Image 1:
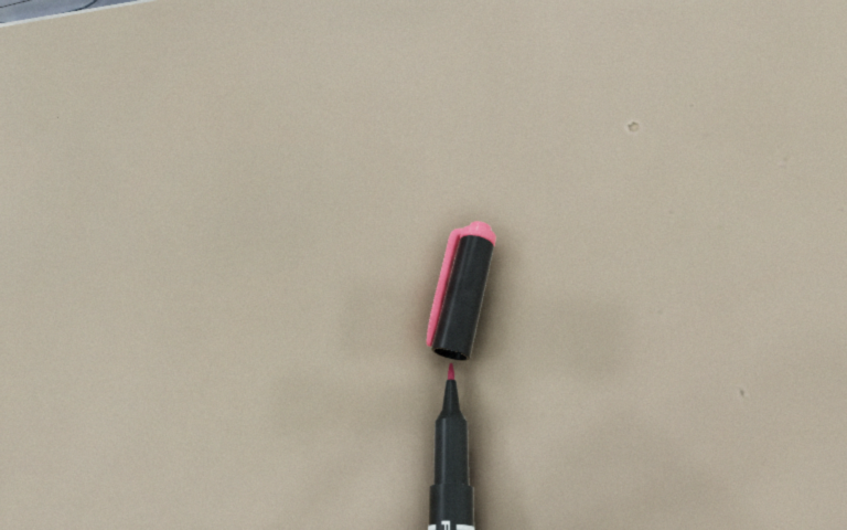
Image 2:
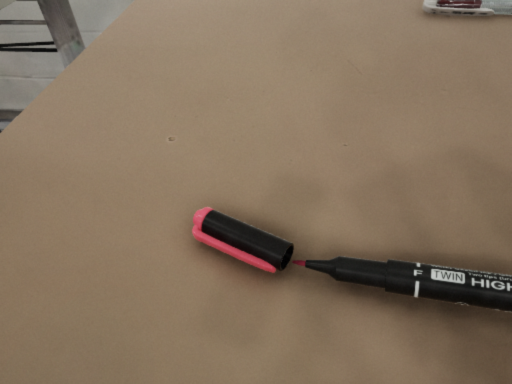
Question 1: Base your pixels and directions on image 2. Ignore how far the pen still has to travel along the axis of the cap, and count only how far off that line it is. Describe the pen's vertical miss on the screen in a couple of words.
Too far down
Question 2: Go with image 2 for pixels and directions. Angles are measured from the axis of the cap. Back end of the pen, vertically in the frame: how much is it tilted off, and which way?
16°, up
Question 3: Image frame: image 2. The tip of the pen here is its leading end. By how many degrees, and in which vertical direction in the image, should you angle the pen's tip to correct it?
16° up
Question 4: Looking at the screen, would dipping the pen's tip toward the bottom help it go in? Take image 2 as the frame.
No
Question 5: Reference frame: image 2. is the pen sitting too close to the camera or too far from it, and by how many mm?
too far from the camera, 2 mm
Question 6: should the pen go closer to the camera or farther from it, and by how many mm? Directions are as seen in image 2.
closer to the camera, 2 mm
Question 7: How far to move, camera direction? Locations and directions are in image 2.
2 mm toward the camera.
